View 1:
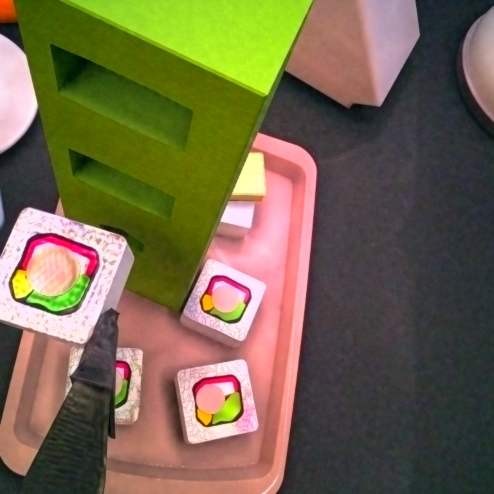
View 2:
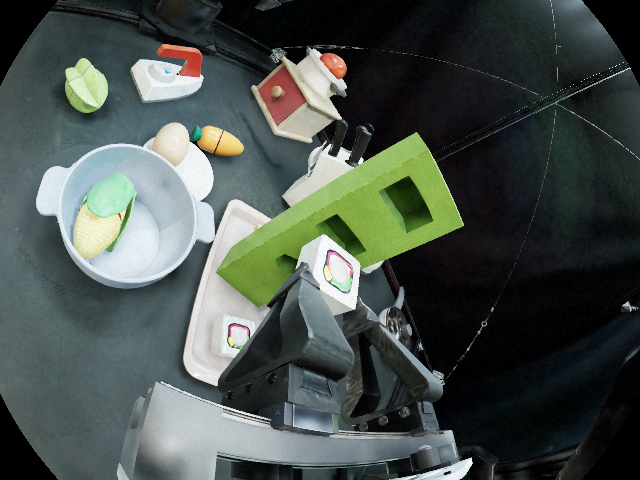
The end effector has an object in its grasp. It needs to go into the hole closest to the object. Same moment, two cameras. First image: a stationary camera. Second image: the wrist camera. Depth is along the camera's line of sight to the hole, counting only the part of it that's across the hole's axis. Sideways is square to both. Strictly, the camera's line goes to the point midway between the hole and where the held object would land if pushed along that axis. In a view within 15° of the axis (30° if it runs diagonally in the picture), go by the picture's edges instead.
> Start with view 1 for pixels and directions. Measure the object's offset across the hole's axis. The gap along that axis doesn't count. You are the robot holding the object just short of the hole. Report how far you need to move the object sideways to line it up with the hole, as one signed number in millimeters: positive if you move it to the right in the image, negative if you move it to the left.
+4.5 mm
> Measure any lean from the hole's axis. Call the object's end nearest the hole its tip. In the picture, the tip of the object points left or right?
left
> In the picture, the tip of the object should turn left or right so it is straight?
right
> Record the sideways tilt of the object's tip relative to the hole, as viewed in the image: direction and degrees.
Left, 7°
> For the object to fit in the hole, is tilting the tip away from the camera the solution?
Yes
